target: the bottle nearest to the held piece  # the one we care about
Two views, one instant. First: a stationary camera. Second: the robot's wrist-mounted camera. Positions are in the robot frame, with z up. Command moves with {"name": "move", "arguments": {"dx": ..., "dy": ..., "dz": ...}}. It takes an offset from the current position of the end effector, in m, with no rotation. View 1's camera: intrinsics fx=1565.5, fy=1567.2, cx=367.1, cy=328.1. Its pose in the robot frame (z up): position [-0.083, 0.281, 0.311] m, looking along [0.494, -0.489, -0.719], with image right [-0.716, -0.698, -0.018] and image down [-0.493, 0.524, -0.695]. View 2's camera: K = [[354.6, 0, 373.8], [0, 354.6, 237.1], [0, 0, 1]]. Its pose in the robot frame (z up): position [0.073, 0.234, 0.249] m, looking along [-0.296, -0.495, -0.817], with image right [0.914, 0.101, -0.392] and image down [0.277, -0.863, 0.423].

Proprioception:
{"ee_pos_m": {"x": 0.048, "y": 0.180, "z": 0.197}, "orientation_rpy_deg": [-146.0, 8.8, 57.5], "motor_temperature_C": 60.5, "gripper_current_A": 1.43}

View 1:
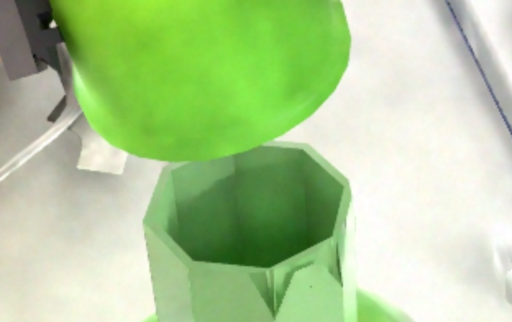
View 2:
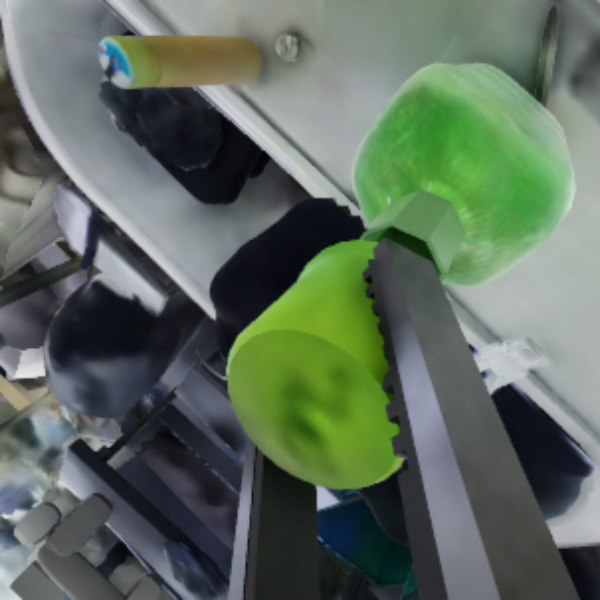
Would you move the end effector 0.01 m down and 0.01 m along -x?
{"name": "move", "arguments": {"dx": -0.010, "dy": 0.000, "dz": -0.010}}

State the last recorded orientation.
[-146.0, 8.8, 57.5]
